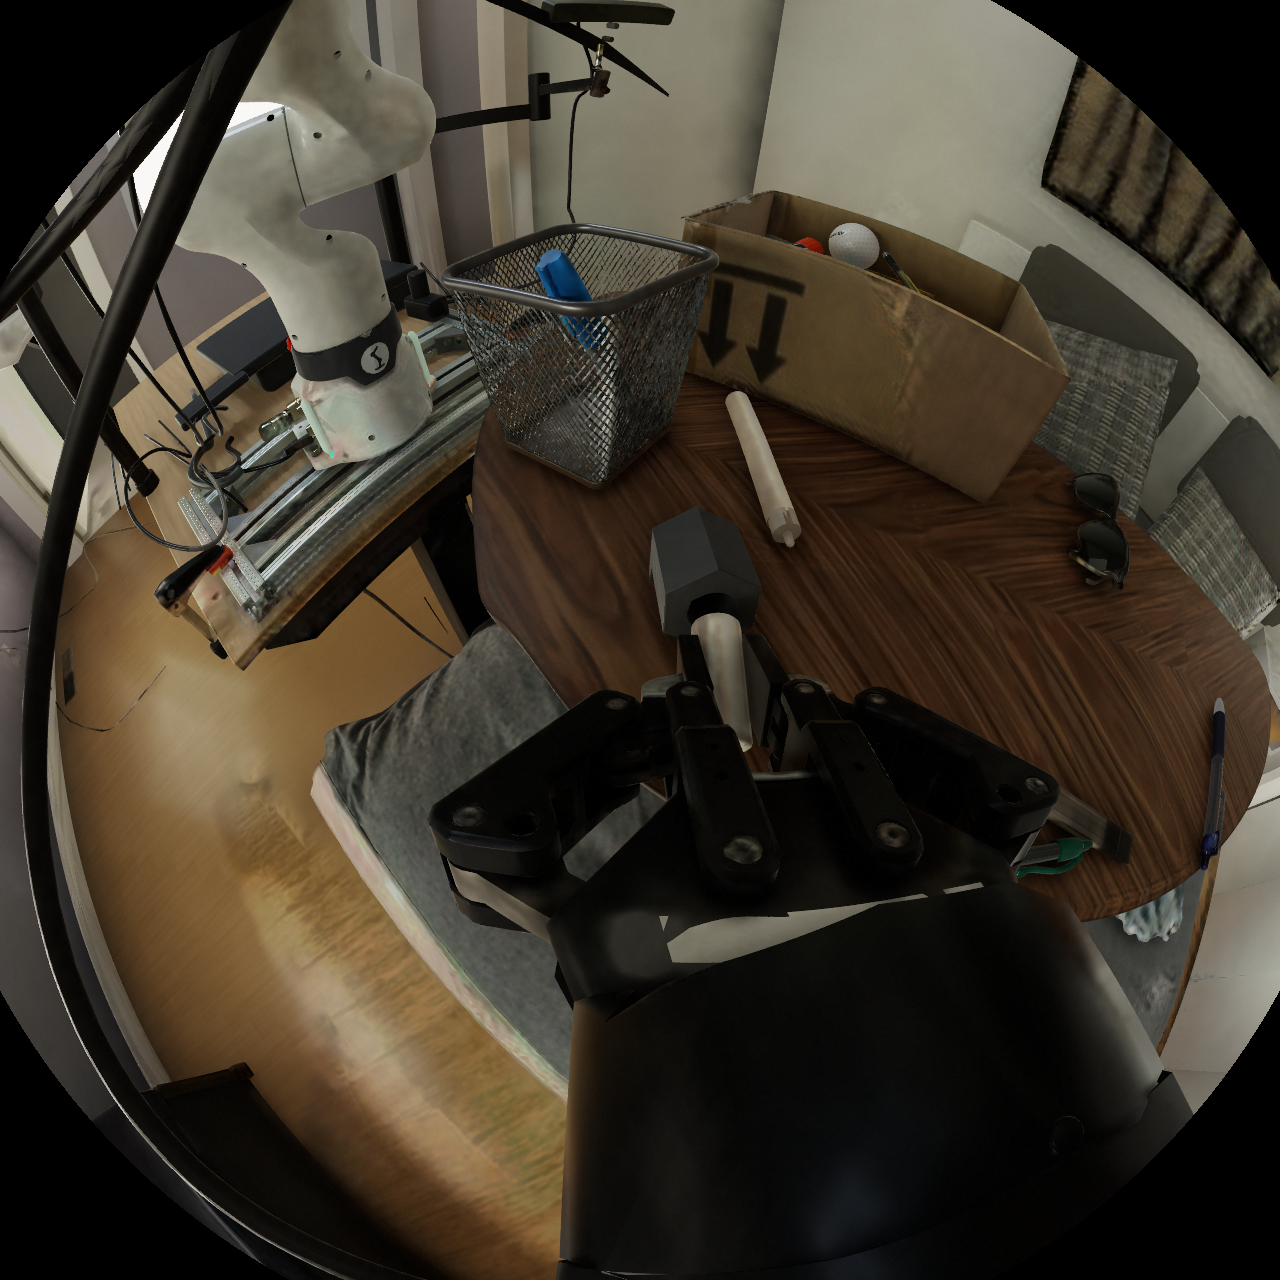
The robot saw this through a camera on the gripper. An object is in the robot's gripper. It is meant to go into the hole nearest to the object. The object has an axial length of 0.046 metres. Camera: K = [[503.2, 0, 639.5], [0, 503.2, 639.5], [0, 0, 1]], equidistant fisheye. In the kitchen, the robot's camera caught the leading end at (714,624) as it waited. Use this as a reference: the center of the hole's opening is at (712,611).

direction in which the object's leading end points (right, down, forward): [-0.01, -0.87, 0.50]
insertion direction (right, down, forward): [-0.10, -0.74, 0.66]
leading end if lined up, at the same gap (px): (715,623)
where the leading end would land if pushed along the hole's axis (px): (711,611)

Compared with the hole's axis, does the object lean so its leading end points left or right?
right

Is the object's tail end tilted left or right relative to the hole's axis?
left

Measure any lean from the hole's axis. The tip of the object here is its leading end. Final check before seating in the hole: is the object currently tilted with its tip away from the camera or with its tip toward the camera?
It is tilted with its tip 10.0° toward the camera.

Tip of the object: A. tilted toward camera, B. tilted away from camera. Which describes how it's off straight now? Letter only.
A

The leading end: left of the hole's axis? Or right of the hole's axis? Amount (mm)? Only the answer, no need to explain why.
left, 0.3 mm
